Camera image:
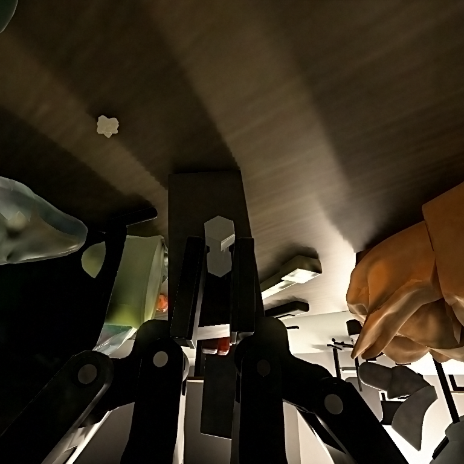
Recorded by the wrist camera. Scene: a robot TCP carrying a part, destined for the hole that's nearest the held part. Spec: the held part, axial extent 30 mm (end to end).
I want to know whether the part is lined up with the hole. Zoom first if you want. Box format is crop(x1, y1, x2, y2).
crop(170, 210, 270, 310)
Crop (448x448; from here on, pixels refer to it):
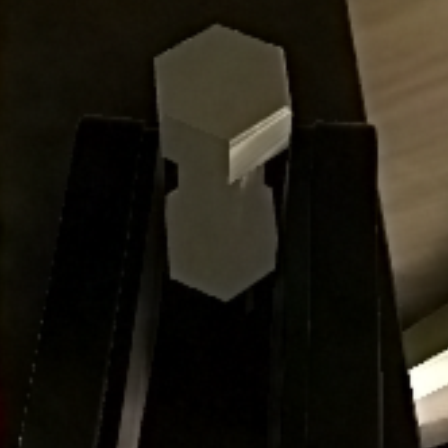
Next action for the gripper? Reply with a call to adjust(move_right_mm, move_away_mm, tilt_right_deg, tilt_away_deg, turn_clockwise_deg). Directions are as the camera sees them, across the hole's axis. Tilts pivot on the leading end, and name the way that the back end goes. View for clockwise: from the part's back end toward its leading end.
adjust(-2.6, -3.1, -1, -2, 0)
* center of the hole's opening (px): (194, 283)
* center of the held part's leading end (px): (220, 247)
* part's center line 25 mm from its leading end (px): (222, 113)
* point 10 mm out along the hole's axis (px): (192, 241)
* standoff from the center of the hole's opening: 1.1 mm
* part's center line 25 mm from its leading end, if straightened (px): (219, 125)
